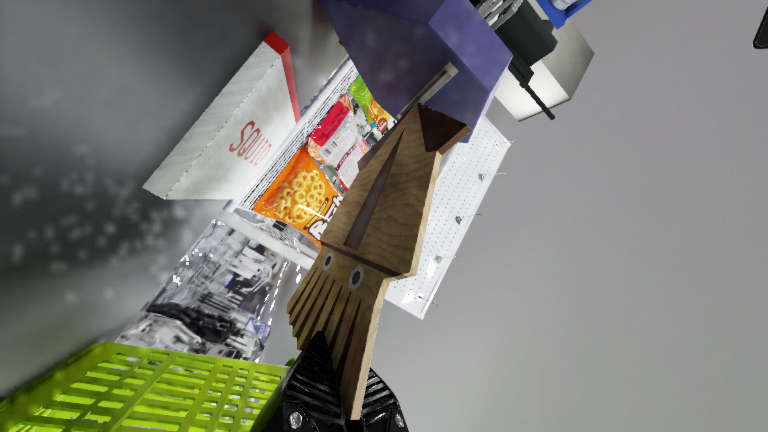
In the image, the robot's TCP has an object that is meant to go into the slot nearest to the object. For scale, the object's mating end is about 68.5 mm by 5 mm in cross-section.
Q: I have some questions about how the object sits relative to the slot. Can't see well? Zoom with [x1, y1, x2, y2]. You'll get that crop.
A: [60, 0, 490, 430]
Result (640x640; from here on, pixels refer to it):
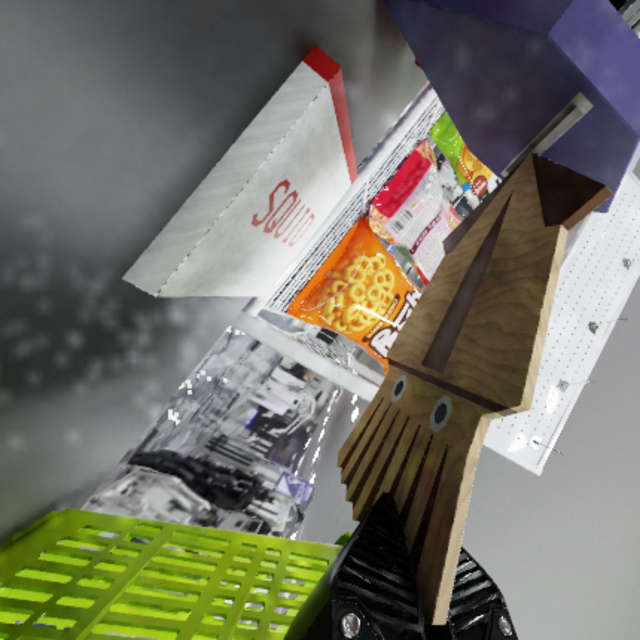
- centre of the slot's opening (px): [537, 146]
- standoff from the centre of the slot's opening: 1 mm
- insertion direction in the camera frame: [0.53, -0.83, 0.20]

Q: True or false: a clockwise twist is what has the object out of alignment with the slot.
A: True

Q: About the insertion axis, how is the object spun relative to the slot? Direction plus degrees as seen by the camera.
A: CW 12°
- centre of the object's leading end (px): [534, 154]
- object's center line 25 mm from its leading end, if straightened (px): [510, 189]
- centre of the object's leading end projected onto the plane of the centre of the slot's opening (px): [535, 152]
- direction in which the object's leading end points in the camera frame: [0.39, -0.89, 0.21]

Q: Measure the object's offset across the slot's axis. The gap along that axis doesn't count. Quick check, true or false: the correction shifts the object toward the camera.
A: True

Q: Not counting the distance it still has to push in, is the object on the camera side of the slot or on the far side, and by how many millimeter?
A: On the far side, 5 mm.
